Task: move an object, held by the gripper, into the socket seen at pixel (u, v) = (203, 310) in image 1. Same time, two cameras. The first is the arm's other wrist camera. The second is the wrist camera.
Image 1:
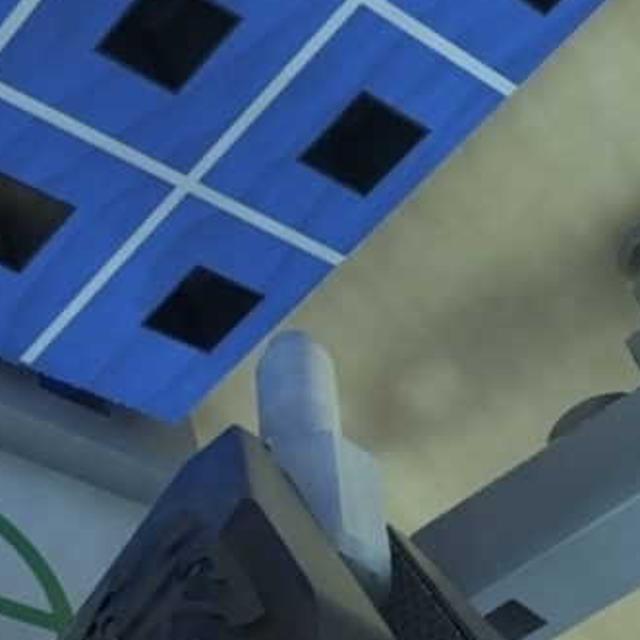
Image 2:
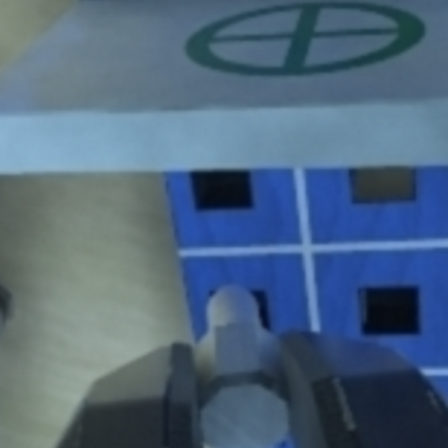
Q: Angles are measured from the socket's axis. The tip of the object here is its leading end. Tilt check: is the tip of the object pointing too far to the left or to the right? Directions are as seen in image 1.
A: right
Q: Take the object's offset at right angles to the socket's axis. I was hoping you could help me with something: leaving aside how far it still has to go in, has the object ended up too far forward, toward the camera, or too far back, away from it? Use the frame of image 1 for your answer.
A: forward
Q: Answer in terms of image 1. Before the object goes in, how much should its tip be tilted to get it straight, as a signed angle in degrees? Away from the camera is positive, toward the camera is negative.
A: -9°
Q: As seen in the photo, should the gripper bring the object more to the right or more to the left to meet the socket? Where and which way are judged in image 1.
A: It should bring it more to the left.
